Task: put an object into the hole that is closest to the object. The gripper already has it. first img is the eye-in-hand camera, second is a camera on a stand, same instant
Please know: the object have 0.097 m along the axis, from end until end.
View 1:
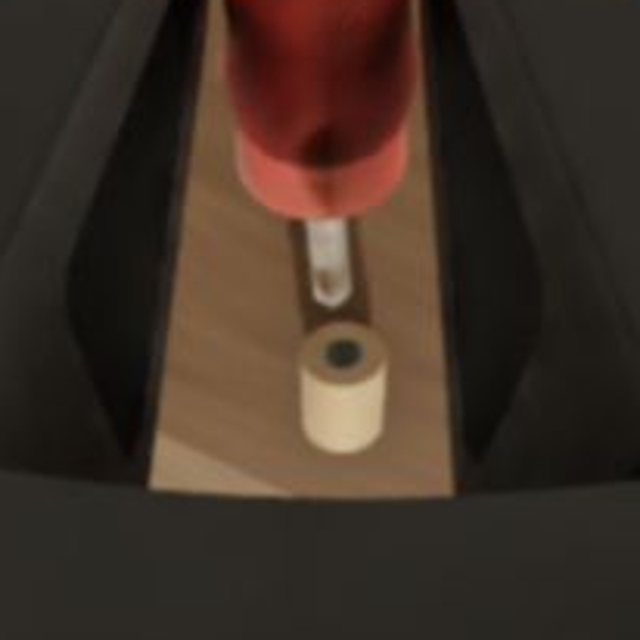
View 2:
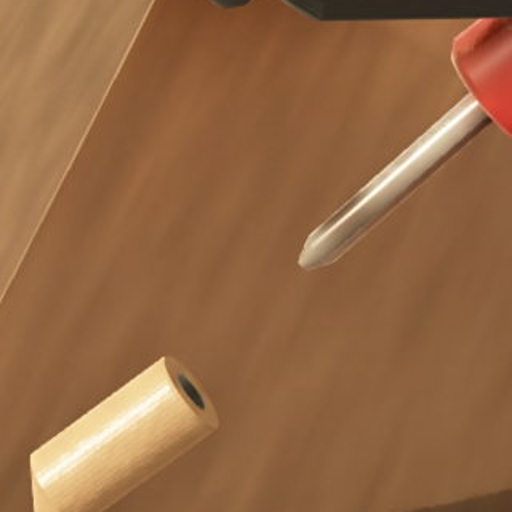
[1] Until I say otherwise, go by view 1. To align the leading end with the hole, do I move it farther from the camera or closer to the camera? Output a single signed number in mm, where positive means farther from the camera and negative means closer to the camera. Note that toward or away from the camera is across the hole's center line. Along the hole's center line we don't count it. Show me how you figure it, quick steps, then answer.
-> View 1: leading end at (333, 301), hole at (343, 353)
View 2: leading end at (301, 265), hole at (191, 391)
Let g be the gap along the axis, d the offset away from view 1's camera, and s the offset to the right in view 1
s ≈ -1.4 mm
In view 1 it looks 7.4 mm out along the axis: 0.51 g + 0.86 d + 0.01 s = 7.4
In view 2 it looks 22.5 mm out along the axis: 0.97 g + 0.16 d - 0.19 s = 22.5
Solving: g = 23.8 mm, d = -5.5 mm
Answer: +5.5
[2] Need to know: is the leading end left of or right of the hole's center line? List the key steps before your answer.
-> Leading end at (333, 301), hole at (343, 353)
Gap along the axis ≈ 23.9 mm
Pushed straight in, it lands at (333, 383)
Its miss has a component of 9.9 px left
Scale that way ≈ 6.96 px/mm
Offset = 9.9 / 6.96 = 1.4 mm
Answer: Left
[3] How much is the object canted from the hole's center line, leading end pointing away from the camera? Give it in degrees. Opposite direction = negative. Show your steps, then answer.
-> Leading end at (333, 301)
50 mm back along its center line: (327, 76)
If it were straight, that would be at (333, 53)
The difference has a component of 22.5 px closer to the camera
At about 6.5 px/mm, that's 22.5 / 6.5 = 3.5 mm
Its tail end leans asin(3.5 / 50) = 4° that way, so its leading end points farther from the camera
Answer: +4
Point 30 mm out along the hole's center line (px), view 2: (361, 267)
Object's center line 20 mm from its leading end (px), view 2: (411, 174)
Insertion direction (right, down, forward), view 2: [-0.76, 0.58, 0.29]
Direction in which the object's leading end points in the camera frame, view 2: [-0.72, 0.62, 0.33]
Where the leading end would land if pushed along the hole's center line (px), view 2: (166, 365)
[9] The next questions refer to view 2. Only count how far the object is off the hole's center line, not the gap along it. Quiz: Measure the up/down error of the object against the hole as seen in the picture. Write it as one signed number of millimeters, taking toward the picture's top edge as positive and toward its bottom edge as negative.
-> +5.1 mm
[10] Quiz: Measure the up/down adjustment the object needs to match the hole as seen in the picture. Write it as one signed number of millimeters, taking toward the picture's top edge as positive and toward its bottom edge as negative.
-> -5.1 mm
